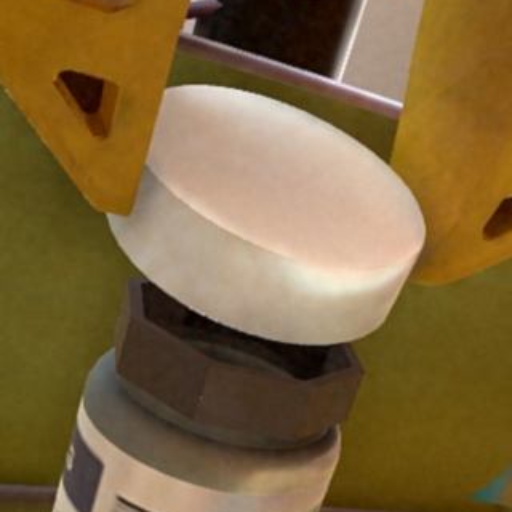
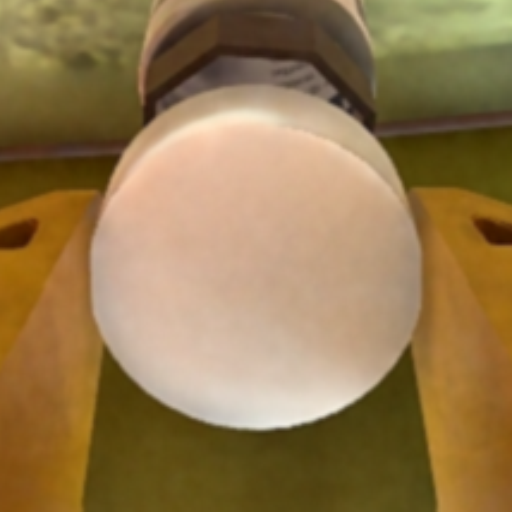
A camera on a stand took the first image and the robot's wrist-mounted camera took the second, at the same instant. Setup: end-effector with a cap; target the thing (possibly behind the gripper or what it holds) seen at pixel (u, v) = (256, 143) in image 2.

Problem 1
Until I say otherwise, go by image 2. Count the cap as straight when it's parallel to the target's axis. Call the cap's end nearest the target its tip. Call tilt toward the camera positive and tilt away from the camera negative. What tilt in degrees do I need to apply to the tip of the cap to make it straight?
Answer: +14°
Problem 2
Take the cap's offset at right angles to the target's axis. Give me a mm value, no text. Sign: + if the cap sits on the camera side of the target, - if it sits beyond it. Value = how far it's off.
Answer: -5.7
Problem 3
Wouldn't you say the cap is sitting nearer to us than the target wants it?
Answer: No
